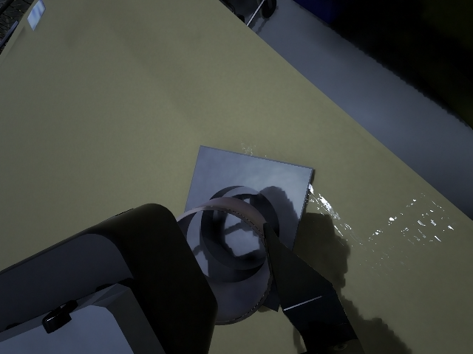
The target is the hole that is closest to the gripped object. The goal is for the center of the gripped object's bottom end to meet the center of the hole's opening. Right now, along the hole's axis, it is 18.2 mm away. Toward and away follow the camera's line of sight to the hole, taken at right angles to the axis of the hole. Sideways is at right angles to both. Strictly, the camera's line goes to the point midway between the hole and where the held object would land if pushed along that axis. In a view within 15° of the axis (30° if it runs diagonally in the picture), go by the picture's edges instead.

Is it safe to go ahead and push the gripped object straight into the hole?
Not yet. Tilt the gripped object's rear end 10° toward the top of the picture and 6° away from the viewer, pivoting on its leading end. Move the gripped object 7 mm toward the top of the picture and 9 mm toward the viewer. Then push it straight in.
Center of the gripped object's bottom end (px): (226, 241)
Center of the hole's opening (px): (237, 226)
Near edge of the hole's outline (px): (272, 206)
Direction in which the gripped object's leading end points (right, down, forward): [0.15, -0.03, 0.99]
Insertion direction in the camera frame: [0.33, 0.07, 0.94]
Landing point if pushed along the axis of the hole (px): (233, 237)
